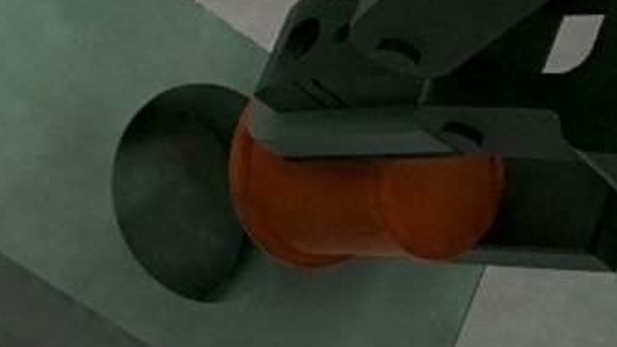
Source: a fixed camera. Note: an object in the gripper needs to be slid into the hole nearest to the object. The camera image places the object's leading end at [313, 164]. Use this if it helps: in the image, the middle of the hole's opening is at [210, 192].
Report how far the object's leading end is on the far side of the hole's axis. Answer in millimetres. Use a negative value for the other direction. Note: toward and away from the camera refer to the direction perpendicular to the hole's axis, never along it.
15.3
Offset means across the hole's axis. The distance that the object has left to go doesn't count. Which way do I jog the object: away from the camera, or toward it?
toward
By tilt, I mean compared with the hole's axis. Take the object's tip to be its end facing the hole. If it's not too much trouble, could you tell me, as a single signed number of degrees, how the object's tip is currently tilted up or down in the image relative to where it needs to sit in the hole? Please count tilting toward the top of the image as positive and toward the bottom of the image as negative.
+14°
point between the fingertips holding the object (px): [390, 134]
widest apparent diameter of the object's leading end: 208 px
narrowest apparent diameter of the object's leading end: 168 px
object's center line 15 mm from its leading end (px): [378, 173]
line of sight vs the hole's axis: 32°
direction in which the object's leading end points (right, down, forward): [-0.44, -0.08, 0.89]
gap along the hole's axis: 5.4 mm
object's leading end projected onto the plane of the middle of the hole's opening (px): [293, 169]
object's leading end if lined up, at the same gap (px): [229, 187]
